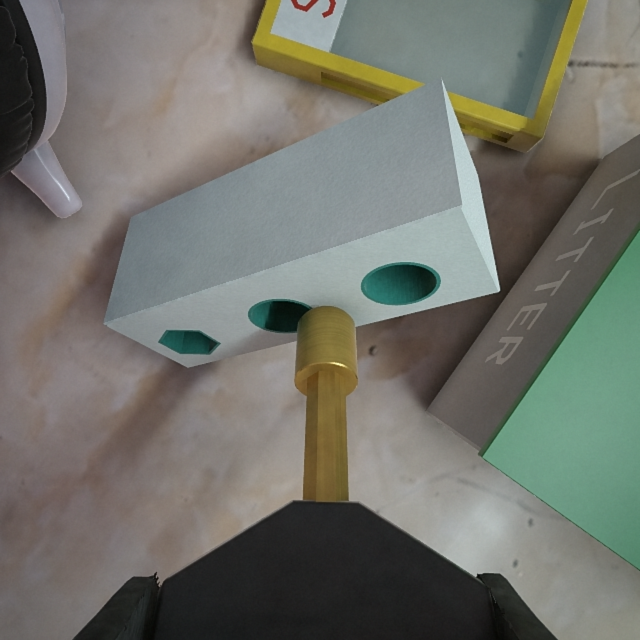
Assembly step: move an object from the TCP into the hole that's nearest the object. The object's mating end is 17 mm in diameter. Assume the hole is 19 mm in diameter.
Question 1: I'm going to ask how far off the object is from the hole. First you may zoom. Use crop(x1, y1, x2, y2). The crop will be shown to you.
crop(180, 300, 490, 610)
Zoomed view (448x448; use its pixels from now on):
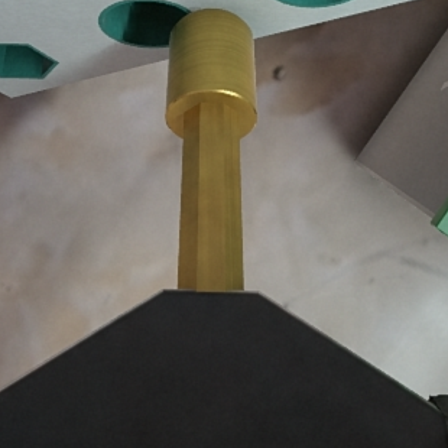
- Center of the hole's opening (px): (149, 24)
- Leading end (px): (211, 33)
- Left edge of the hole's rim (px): (103, 23)
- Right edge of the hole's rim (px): (195, 26)
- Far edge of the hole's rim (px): (150, 46)
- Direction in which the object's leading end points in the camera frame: [0.01, -0.72, 0.70]
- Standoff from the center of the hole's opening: 2 mm
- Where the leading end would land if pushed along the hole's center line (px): (211, 24)
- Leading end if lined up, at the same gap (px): (148, 33)

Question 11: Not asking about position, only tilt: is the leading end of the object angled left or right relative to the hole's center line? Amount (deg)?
1° right

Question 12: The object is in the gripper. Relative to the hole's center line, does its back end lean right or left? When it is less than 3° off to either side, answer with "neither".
neither

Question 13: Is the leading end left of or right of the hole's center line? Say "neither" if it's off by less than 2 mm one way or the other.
Right

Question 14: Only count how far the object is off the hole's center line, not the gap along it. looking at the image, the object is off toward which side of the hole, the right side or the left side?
the right side

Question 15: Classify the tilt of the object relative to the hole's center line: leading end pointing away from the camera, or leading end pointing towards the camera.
Away
